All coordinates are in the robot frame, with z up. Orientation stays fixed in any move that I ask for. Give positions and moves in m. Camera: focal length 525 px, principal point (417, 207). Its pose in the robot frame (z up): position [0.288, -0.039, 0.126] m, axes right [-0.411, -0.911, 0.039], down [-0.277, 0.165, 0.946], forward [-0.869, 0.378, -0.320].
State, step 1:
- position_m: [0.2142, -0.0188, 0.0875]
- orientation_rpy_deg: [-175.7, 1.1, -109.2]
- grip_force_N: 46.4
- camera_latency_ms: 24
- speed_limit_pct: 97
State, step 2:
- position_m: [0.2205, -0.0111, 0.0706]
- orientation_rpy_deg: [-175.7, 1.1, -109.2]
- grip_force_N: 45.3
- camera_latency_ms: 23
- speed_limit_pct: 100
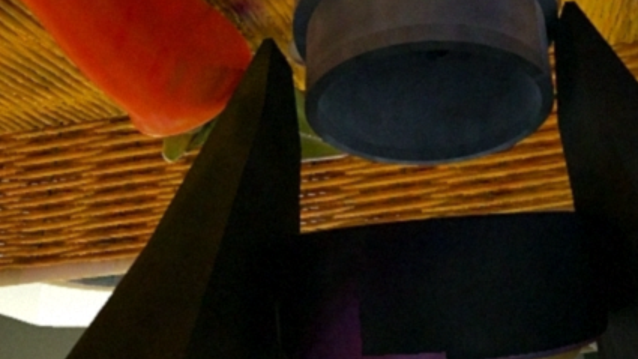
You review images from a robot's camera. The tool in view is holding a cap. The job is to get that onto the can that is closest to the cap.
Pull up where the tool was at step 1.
[0.2142, -0.0188, 0.0875]
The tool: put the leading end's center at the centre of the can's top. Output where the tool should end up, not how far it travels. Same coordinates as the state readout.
[0.2237, -0.0127, 0.0524]
